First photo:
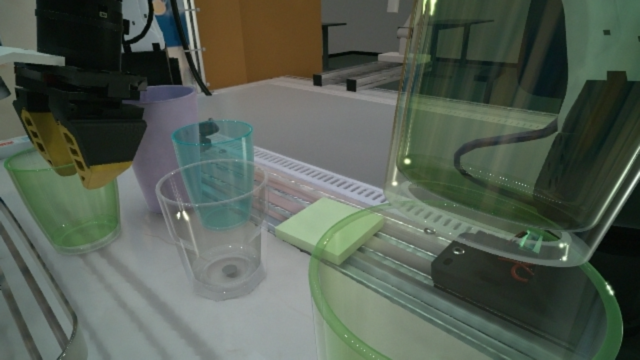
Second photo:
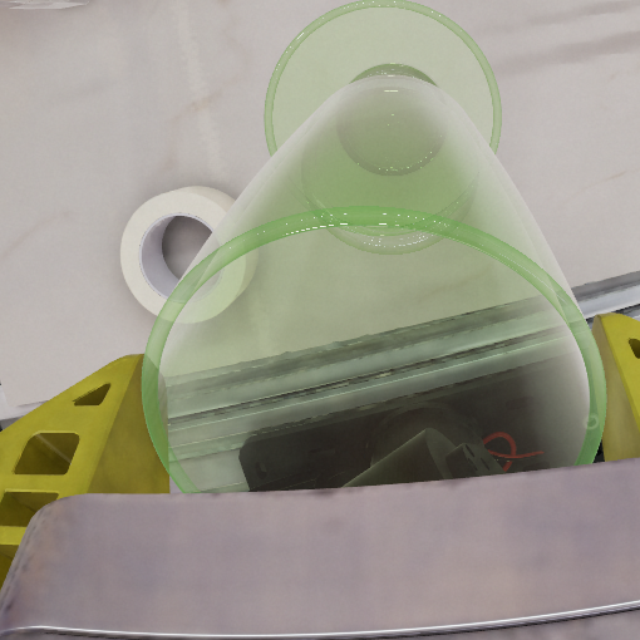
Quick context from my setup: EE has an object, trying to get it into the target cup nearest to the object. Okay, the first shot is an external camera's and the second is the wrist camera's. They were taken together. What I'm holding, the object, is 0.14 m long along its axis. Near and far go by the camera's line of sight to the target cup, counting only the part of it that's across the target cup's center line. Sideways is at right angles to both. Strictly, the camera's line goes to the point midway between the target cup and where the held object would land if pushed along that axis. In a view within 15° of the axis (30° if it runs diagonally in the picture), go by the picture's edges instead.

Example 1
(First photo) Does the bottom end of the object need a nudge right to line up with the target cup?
No
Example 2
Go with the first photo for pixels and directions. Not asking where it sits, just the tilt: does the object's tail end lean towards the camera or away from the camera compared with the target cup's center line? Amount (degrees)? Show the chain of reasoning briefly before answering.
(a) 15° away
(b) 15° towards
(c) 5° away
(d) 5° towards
If it were straight, the object would be seen about 61° from end-on
It's seen about 76° from end-on
Its tail end leans 76 - 61 = 15° away from the camera, so its leading end points towards the camera
=> a
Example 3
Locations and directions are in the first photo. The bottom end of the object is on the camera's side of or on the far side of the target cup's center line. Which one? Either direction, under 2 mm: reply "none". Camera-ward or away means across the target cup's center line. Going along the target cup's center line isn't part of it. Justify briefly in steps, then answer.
Leading end at (476, 217), target cup at (449, 265)
Gap along the axis ≈ 9.3 mm
Pushed straight in, it lands at (472, 243)
Its miss has a component of 26.2 px away from the camera
Scale that way ≈ 1.83 px/mm
Offset = 26.2 / 1.83 = 14.3 mm
=> Far side
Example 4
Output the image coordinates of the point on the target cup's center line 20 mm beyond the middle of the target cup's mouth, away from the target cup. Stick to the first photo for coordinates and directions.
(458, 205)
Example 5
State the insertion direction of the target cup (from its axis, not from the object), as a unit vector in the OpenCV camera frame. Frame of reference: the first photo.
[0.02, 0.91, 0.42]
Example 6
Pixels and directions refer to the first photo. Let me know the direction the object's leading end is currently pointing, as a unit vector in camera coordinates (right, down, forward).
[-0.22, 0.94, 0.26]
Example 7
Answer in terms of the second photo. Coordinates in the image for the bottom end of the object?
(390, 161)
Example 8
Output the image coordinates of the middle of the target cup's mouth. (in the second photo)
(382, 117)
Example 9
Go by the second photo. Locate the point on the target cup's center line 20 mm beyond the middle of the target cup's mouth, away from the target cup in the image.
(379, 116)
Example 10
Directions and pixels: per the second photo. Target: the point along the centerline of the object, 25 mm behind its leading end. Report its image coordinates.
(388, 189)
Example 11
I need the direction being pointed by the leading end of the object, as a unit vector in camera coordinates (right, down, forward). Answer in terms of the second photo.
[-0.06, -0.38, 0.92]
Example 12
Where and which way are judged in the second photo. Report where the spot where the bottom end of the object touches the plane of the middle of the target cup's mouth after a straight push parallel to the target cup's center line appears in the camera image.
(391, 160)
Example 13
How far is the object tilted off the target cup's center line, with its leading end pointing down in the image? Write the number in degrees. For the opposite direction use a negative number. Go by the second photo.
-17
